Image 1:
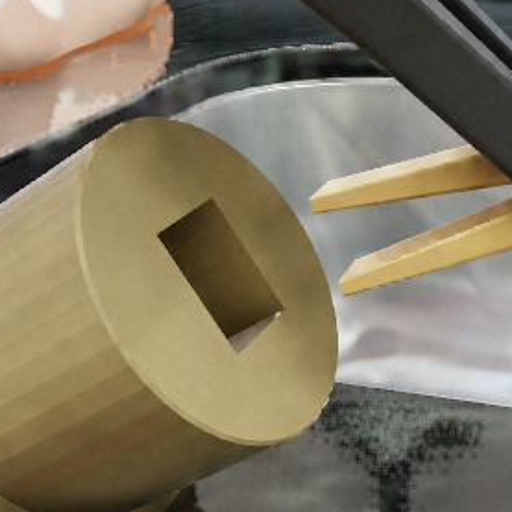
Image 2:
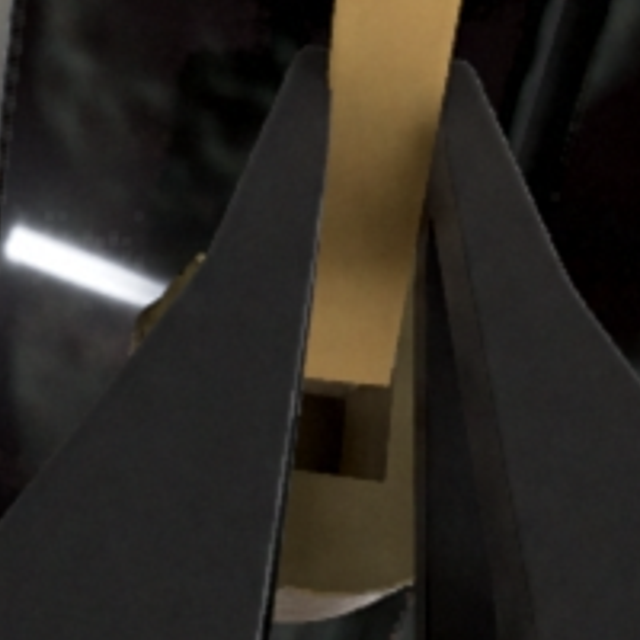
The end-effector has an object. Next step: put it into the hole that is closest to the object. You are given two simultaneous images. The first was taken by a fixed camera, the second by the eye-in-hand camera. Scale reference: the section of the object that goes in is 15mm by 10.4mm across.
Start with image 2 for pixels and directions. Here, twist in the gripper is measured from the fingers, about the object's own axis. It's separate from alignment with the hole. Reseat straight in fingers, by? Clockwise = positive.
-2.9°
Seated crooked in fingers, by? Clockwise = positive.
+2.9°
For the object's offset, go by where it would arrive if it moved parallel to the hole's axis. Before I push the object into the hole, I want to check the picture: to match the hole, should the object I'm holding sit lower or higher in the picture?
lower
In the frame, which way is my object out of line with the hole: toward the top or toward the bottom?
top
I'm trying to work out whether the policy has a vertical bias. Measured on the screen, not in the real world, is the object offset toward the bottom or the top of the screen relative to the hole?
Top
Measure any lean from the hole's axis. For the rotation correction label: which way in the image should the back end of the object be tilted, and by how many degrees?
Right, 7.8°
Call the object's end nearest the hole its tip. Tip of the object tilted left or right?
Right
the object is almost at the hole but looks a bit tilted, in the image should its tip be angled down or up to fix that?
its tip should be angled up.
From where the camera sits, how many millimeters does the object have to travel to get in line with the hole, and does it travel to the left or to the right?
2 mm, to the right
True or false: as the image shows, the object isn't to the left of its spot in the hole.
False
